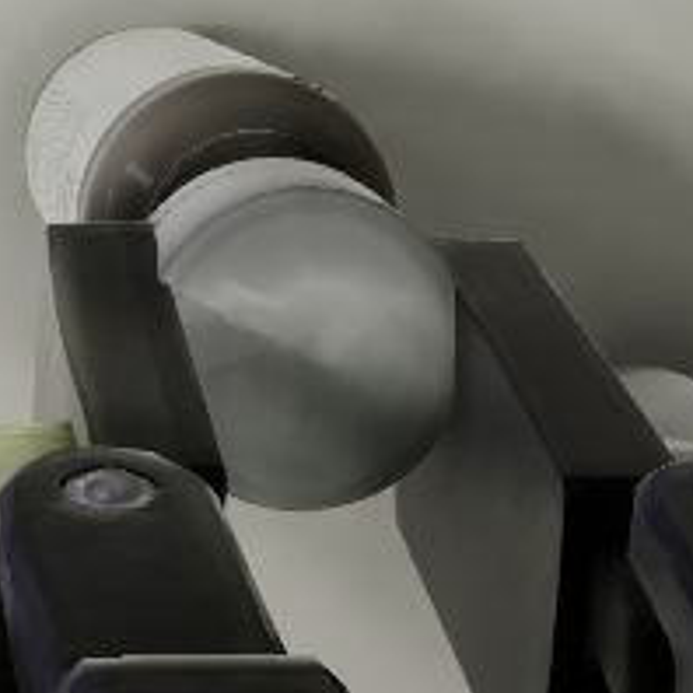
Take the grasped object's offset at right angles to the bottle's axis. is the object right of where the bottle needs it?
no

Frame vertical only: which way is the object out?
Toward the bottom

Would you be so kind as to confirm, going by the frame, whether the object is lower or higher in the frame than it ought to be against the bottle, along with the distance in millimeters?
Lower, 3 mm
